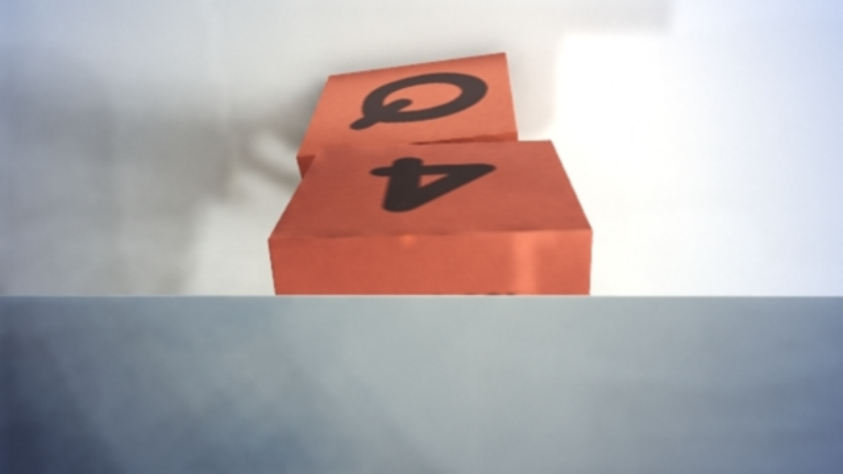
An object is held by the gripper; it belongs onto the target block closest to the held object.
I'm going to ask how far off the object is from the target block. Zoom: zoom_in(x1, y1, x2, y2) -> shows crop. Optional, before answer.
zoom_in(240, 0, 700, 460)
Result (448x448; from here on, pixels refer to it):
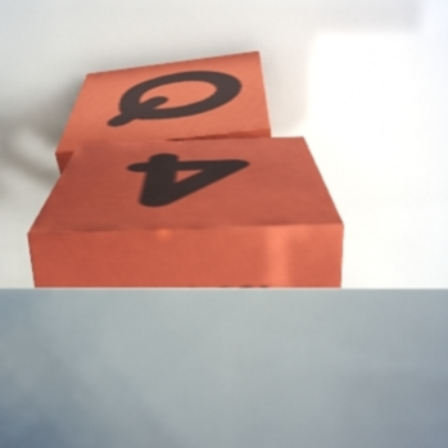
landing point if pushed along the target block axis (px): (195,223)
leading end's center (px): (194,243)

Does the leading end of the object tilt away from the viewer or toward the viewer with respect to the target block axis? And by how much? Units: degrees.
away, 10 degrees

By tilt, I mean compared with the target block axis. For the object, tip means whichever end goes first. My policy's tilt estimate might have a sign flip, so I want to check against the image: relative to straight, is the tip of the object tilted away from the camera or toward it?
The tip is tilted away from the camera.
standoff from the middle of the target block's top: 8.4 mm
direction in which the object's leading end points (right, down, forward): [0.04, -0.39, 0.92]
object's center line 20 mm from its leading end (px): (192,283)
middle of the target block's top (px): (177,230)
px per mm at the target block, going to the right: 4.1

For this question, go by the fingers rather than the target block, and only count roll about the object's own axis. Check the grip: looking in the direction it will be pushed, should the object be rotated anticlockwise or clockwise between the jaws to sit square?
It should be rotated clockwise between the jaws.

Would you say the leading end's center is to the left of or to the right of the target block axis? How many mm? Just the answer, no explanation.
right, 4.2 mm

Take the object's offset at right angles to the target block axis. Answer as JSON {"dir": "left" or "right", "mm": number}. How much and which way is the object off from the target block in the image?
{"dir": "right", "mm": 4.2}

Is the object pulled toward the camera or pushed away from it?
pulled

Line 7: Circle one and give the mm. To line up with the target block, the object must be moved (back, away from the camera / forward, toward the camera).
Back, away from the camera, 2.5 mm

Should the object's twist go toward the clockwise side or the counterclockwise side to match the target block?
counterclockwise
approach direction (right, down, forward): [0.04, -0.55, 0.83]
